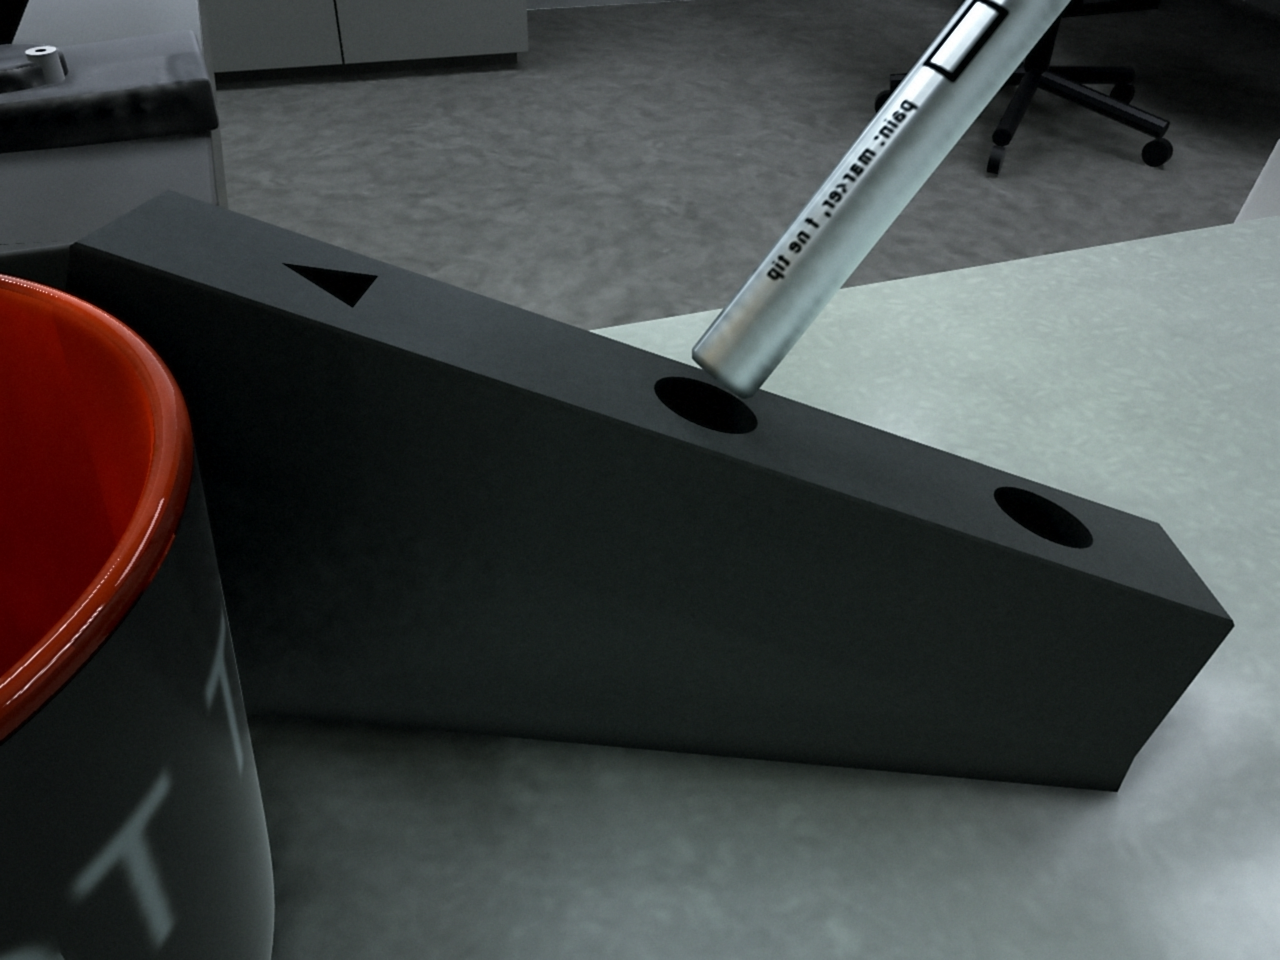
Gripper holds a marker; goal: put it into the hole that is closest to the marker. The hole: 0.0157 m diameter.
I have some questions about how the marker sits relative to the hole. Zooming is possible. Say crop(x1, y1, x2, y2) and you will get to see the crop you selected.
crop(610, 120, 990, 500)
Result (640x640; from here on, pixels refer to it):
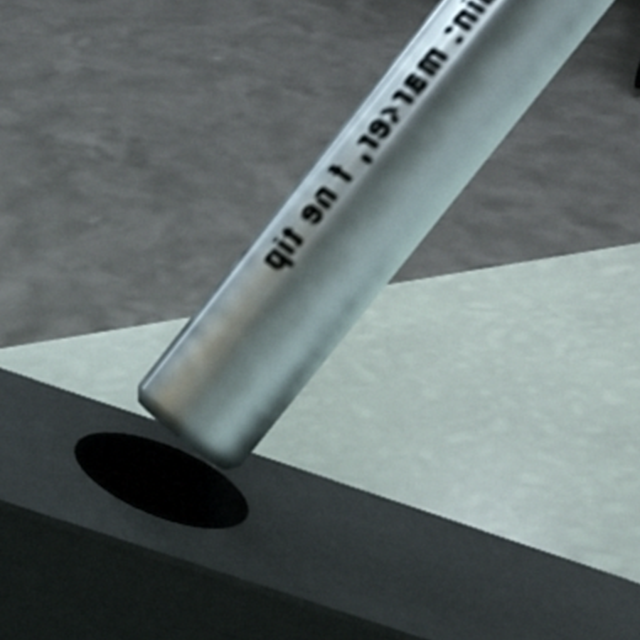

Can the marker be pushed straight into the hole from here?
Not yet. Swing the marker's back end 16° left and 17° closer to the camera, pivoting on its leading end. Then slide it straight in.
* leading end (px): (181, 435)
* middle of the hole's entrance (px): (162, 478)
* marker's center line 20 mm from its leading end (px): (335, 240)
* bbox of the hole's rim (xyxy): [74, 432, 248, 528]
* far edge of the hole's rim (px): (175, 447)
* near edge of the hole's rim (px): (147, 513)
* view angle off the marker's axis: 87°
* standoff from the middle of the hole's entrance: 4 mm
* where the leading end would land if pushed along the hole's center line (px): (162, 482)
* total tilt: 23°
